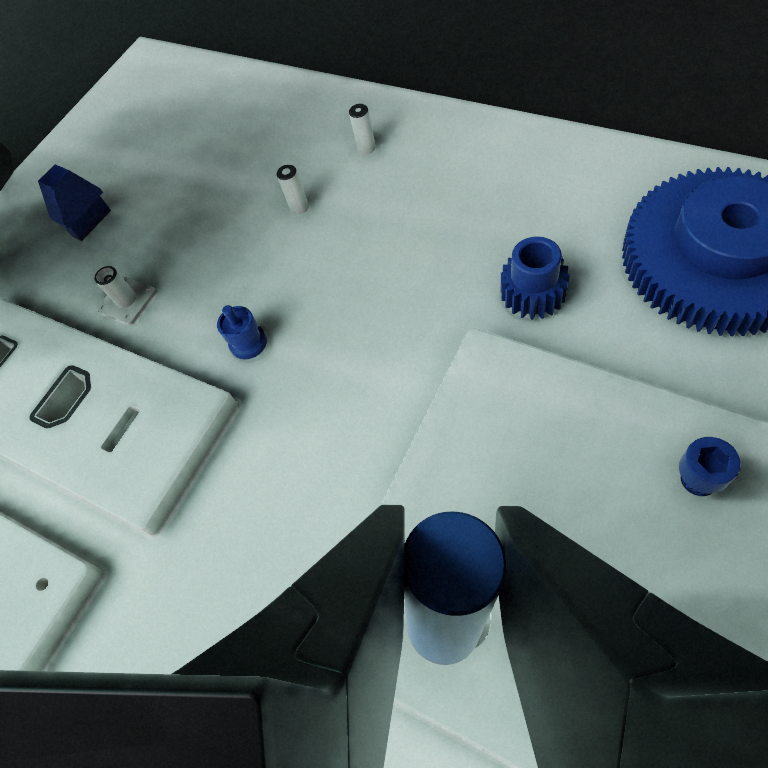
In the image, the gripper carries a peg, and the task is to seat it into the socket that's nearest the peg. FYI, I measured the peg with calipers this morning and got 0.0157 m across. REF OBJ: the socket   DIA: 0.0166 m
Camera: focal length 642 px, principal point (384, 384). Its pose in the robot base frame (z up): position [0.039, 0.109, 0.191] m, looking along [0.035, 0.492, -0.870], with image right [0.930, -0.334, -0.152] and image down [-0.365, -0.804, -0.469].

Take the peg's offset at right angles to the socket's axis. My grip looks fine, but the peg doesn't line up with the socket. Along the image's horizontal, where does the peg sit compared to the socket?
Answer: To the left of it.
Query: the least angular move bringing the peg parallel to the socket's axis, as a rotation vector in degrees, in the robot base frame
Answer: [1, -7, 0]
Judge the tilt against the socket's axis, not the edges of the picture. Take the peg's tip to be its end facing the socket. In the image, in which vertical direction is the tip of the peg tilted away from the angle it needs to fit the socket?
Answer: Down
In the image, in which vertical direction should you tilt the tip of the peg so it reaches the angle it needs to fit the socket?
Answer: Up
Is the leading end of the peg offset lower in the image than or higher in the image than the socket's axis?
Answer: lower
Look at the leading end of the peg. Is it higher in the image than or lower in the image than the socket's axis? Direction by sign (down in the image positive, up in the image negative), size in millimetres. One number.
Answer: 5
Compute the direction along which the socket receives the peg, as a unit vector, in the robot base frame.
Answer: [0.00, 0.00, -1.00]
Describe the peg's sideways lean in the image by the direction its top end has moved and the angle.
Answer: Right, 6°
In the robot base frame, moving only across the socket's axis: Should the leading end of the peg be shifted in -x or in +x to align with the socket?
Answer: +x
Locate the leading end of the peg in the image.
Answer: (443, 625)
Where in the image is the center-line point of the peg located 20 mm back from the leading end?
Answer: (446, 604)
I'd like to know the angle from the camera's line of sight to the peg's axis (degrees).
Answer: 11°
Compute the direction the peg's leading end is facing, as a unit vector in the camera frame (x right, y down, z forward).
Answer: [0.05, 0.52, 0.85]
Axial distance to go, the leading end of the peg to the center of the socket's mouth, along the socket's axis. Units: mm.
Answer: Can't tell exactly when looking along the axis: probably 10 to 28 mm. A look from the side would settle it.
